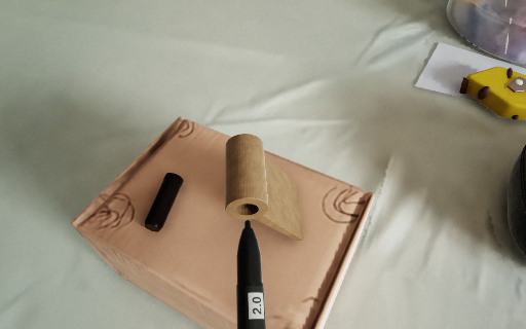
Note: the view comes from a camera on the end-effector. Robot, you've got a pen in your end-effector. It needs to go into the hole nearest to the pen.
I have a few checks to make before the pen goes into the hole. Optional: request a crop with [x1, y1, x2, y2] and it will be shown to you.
[190, 160, 330, 300]
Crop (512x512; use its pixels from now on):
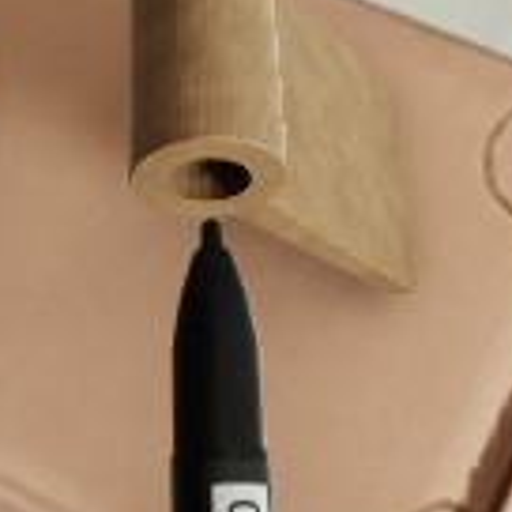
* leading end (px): [210, 215]
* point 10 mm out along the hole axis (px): [211, 232]
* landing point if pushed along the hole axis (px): [208, 157]
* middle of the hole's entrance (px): [209, 180]
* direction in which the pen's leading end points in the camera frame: [-0.06, -0.88, 0.48]
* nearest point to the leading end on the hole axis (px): [211, 237]
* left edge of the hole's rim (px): [165, 182]
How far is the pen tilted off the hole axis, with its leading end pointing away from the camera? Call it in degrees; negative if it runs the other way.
-8
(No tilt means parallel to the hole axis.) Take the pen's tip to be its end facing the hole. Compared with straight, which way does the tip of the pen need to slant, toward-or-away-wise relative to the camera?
Away from the camera
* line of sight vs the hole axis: 60 deg
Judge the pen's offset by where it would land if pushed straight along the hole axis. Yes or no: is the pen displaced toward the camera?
Yes
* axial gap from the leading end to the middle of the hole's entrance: 11 mm
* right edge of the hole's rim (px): [252, 178]
